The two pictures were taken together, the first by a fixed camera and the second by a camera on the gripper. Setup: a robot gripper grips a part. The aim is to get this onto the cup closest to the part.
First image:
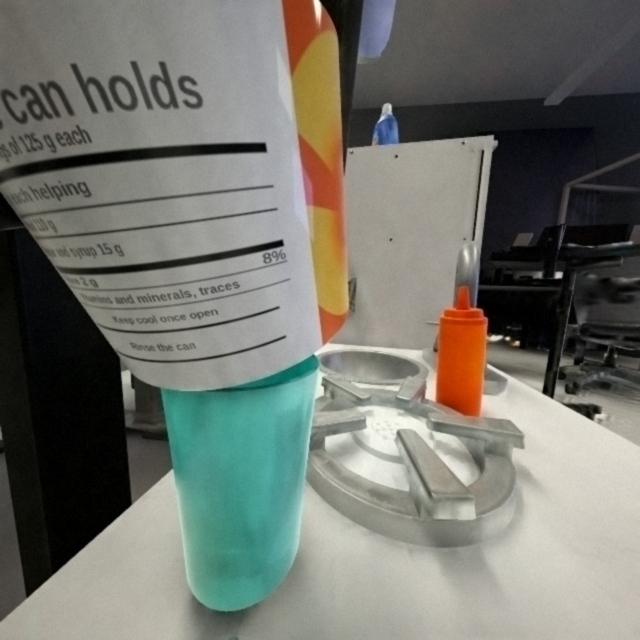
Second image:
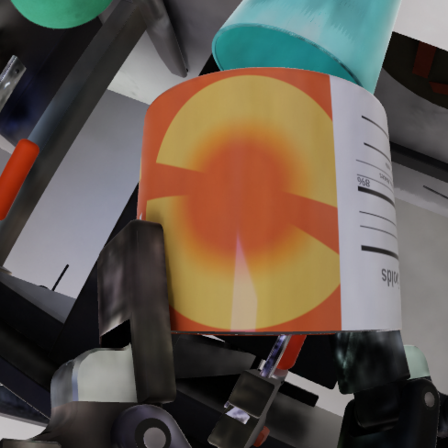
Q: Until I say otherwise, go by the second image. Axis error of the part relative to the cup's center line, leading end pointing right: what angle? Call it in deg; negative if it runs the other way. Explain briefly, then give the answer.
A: Leading end at (265, 125)
50 mm back along its center line: (266, 313)
If it were straight, that would be at (178, 292)
The difference has a component of 87.1 px right
At about 4.06 px/mm, that's 87.1 / 4.06 = 21.5 mm
Its back end leans asin(21.5 / 50) = 25° that way, so its leading end points left
So: -25
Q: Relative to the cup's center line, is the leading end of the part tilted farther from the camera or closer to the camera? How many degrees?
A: Farther, 5°
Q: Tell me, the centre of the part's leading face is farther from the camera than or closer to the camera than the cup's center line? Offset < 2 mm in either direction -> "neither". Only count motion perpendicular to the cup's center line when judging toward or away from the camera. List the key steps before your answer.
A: The second image: leading end at (265, 125), cup at (287, 82)
The first image: leading end at (248, 314), cup at (247, 359)
Let g be the gap along the axis, d the offset away from the second image's camera, and s the offset to the right in the second image
s ≈ 0.2 mm
In the second image it looks 13.1 mm out along the axis: 0.89 g + 0.46 d = 13.1
In the first image it looks 0.3 mm across the axis (right is positive): -0.7 d - 0.72 s = 0.3
Solving: g = 15.0 mm, d = -0.6 mm
So: neither
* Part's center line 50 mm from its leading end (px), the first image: (186, 110)
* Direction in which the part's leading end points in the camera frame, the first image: [0.10, 0.86, 0.51]
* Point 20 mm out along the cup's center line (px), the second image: (256, 141)
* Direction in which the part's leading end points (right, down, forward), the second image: [0.00, -0.94, 0.35]
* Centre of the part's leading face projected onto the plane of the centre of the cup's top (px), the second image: (288, 81)
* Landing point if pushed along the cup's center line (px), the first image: (248, 359)
